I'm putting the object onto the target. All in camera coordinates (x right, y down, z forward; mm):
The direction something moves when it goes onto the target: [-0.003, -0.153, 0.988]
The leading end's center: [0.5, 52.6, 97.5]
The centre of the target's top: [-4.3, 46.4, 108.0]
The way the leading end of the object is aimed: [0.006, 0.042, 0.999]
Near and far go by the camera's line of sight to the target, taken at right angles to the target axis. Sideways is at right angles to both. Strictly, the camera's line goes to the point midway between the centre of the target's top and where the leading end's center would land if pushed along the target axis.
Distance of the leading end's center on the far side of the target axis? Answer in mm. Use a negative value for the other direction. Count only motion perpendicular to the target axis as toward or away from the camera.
4

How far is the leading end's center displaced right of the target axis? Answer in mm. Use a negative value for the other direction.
5

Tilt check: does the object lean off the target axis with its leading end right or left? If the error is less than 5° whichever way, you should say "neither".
neither

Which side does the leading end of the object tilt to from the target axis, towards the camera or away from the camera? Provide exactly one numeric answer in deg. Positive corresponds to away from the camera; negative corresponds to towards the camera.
11
